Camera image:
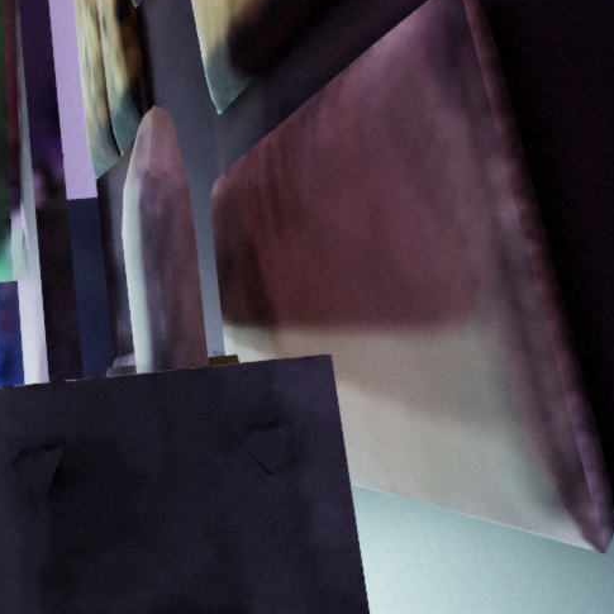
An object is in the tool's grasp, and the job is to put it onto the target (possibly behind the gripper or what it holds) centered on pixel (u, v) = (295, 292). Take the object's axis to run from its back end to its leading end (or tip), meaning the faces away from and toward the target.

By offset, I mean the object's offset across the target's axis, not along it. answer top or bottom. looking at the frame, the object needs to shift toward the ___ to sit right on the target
bottom

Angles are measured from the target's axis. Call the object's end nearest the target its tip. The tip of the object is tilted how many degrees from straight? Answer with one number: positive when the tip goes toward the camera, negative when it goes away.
+15°

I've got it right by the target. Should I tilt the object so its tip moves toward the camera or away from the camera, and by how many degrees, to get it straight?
Tip away from the camera, 15°

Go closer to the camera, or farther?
Closer.

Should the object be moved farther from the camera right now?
No

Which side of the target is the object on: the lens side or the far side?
the far side
